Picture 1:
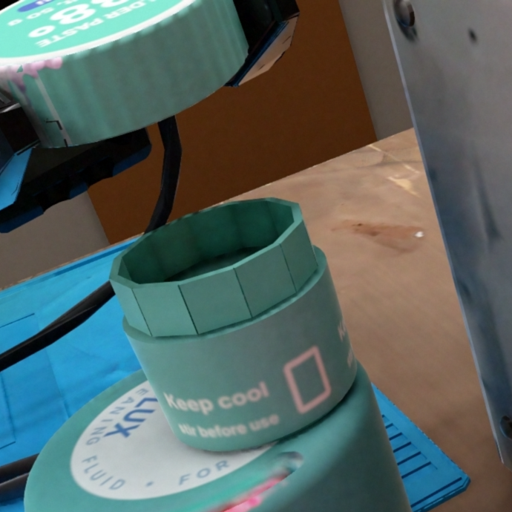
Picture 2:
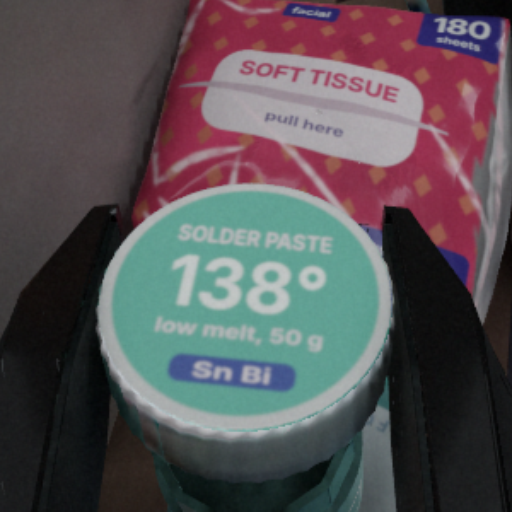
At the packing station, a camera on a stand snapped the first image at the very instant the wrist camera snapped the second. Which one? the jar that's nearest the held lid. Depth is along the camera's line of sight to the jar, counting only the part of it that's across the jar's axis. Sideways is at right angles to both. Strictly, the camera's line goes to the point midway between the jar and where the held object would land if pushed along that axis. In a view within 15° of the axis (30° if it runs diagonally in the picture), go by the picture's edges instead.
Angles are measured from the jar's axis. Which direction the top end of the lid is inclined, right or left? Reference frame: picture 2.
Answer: It is inclined to the right.
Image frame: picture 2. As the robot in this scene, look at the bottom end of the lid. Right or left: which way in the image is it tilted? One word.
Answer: left
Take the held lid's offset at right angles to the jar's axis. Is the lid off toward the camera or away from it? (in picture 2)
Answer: toward
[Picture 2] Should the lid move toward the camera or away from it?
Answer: away
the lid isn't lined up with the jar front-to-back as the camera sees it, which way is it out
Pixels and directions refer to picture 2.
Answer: forward, toward the camera
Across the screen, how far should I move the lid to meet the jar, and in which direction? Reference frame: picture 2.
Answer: 2.8 mm to the left
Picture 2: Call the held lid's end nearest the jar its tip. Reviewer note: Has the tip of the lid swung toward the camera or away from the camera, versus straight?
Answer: The tip has swung 5.9° toward the camera.
